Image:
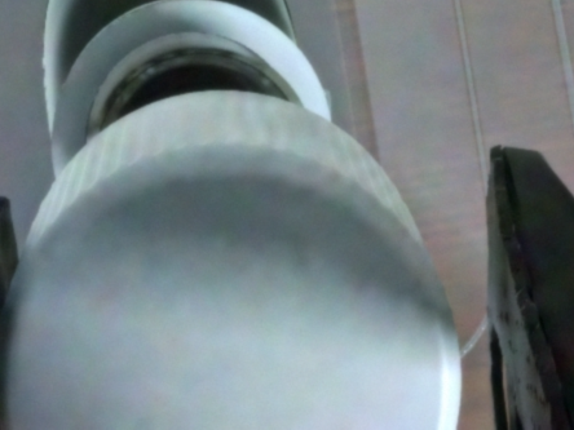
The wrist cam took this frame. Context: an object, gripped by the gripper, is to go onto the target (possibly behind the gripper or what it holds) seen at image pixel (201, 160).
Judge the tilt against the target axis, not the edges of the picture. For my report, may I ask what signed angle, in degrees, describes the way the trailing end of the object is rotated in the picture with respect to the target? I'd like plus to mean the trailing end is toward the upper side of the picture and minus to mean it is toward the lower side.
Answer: -7°
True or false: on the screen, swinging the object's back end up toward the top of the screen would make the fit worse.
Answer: False
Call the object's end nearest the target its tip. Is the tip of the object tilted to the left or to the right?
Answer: The tip is tilted to the right.
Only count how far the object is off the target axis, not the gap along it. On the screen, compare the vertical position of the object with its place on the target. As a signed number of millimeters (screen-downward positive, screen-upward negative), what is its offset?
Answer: +5.9 mm
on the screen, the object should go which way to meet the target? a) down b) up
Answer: b
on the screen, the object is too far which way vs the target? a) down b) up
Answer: a
